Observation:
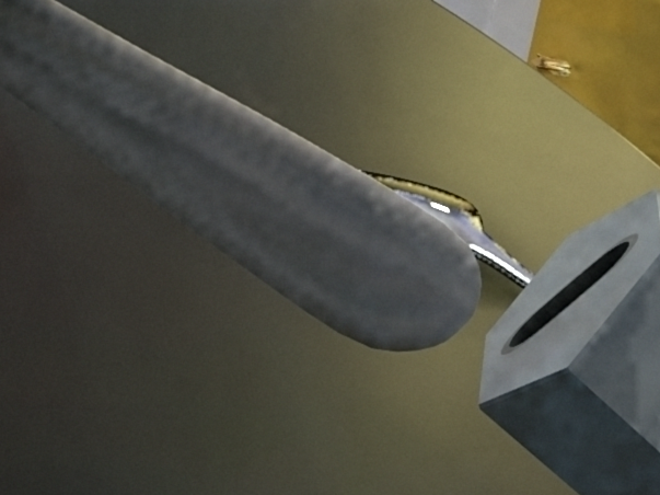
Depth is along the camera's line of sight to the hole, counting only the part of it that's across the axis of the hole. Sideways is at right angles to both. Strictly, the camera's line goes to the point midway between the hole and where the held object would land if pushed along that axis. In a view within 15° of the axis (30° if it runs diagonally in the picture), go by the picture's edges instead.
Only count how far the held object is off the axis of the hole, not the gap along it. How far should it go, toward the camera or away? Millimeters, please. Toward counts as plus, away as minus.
+1.9 mm
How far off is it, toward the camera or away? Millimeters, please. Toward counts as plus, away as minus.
-1.9 mm
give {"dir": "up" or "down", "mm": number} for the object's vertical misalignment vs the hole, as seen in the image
{"dir": "down", "mm": 12.3}
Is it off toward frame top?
No
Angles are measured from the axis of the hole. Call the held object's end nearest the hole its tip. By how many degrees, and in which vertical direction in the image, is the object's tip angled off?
8° up
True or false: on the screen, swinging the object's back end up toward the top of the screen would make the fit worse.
False
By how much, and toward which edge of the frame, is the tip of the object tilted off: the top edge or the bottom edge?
8° toward the top edge
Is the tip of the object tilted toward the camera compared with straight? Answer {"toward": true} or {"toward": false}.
{"toward": false}
